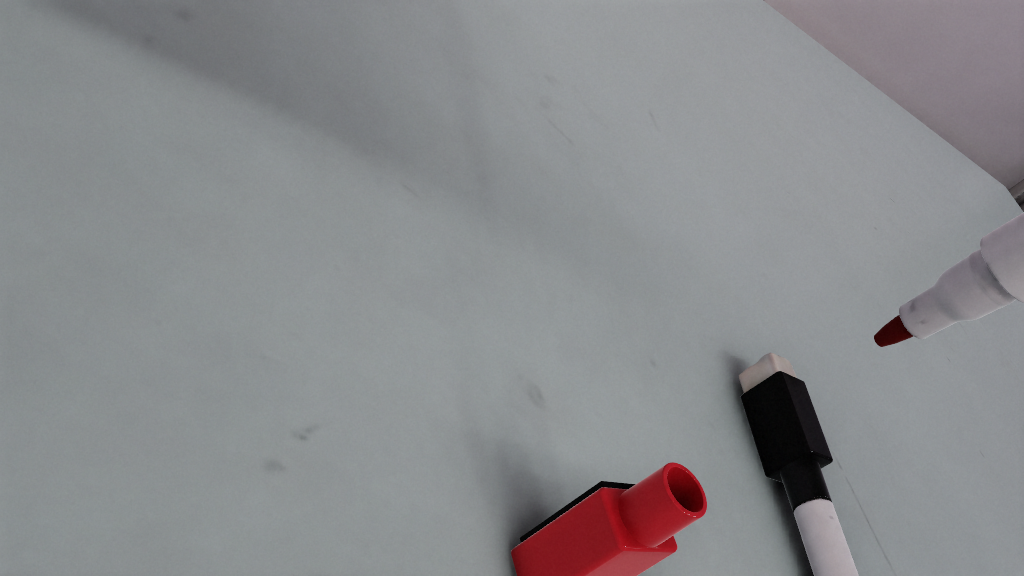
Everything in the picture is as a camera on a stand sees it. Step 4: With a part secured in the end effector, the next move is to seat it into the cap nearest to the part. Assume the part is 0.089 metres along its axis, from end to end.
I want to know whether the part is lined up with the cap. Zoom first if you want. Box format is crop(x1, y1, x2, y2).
crop(544, 96, 1024, 576)
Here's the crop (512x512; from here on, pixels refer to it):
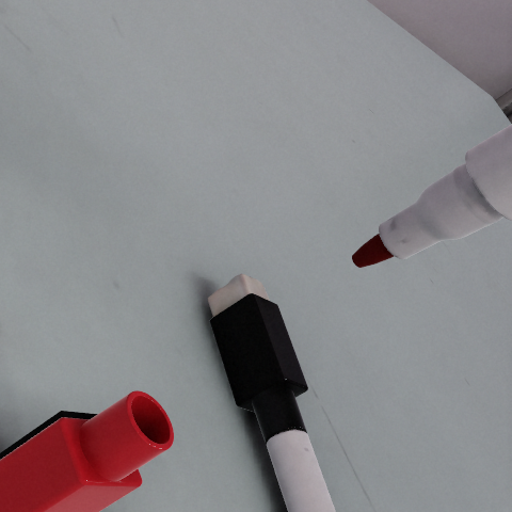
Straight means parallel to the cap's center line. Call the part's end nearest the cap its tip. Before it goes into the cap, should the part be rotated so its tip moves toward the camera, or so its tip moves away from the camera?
It should be rotated so its tip moves toward the camera.
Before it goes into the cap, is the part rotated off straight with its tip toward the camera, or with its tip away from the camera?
It's rotated with its tip away from the camera.
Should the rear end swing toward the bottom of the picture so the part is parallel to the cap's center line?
No
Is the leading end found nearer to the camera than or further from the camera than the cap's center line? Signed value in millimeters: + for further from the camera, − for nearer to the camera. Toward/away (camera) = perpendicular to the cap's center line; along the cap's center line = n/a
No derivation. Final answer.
0
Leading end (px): [355, 262]
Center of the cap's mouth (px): [150, 419]
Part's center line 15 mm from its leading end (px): [466, 199]
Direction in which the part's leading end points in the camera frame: [-0.56, 0.50, 0.67]
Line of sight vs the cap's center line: 57.8 degrees
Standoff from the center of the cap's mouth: 37 mm
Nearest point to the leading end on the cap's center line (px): [368, 276]
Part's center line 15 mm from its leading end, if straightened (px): [464, 188]
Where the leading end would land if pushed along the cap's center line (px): [140, 406]
